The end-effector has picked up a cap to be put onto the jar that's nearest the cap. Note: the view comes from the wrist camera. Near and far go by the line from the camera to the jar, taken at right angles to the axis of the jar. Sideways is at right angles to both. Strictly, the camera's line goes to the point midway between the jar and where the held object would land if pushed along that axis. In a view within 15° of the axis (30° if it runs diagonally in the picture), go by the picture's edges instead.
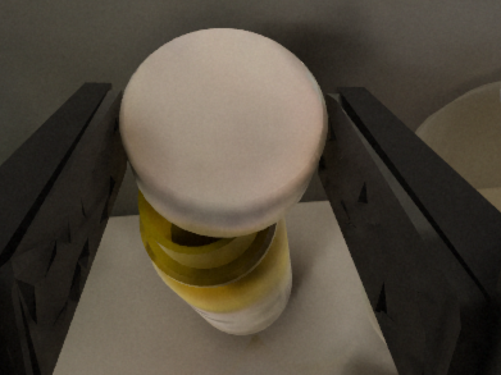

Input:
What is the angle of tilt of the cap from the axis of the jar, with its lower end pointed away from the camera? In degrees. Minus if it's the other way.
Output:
8
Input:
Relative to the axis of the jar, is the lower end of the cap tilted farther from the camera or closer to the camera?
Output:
farther
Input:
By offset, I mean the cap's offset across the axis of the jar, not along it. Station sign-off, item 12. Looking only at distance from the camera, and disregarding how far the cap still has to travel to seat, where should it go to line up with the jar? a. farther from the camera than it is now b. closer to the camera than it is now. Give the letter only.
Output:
a
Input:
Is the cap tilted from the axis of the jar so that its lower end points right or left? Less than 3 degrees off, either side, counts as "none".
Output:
left
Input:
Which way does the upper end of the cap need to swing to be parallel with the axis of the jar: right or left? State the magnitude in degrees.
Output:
left, 8 degrees
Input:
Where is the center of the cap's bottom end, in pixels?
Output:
(221, 143)
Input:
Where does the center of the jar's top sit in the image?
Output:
(196, 188)
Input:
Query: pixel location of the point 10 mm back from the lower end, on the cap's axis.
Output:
(222, 116)
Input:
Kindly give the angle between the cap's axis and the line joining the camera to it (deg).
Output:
25 degrees
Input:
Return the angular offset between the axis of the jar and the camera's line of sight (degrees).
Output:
26 degrees
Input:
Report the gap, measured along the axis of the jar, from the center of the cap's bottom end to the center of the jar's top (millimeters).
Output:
18.7 mm
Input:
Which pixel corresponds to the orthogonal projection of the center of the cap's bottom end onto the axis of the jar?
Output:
(175, 146)
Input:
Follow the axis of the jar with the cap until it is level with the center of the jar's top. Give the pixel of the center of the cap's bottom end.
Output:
(235, 187)
